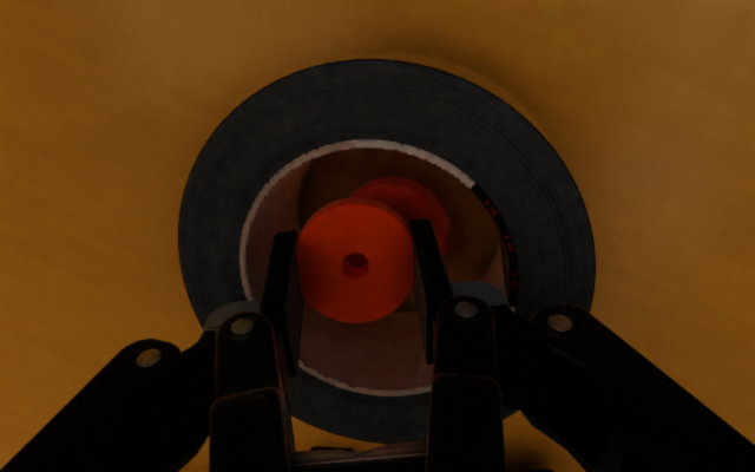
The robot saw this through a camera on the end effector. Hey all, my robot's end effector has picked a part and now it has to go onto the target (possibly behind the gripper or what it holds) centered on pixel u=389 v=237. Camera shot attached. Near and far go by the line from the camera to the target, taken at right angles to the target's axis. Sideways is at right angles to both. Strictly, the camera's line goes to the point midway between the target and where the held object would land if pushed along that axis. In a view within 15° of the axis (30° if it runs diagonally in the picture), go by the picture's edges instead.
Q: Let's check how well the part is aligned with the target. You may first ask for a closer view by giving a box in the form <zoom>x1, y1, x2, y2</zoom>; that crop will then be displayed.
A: <zoom>210, 90, 470, 350</zoom>
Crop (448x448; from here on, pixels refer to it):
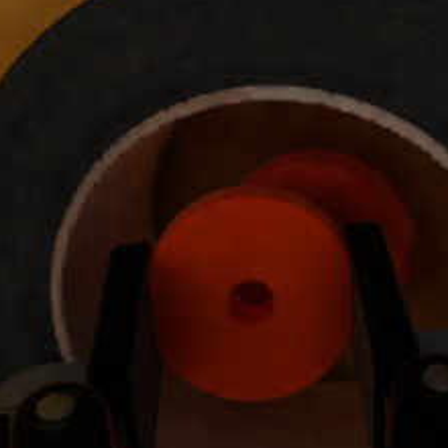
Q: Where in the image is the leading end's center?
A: (252, 284)
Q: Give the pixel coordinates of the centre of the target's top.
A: (309, 253)
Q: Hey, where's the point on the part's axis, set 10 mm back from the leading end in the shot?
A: (252, 303)
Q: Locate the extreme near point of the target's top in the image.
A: (348, 171)
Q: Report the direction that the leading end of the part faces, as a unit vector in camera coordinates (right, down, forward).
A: [-0.03, -0.27, 0.96]
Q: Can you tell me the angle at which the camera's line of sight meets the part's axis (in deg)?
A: 18
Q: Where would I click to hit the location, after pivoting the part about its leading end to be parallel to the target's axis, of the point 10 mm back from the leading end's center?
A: (239, 308)
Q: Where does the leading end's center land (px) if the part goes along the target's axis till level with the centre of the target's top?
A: (270, 250)
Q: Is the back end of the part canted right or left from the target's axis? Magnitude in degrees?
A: 8° right
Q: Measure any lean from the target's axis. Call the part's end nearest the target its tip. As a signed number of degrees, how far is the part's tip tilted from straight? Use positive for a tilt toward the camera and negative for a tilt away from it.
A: -10°
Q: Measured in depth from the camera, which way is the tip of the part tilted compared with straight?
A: Away from the camera
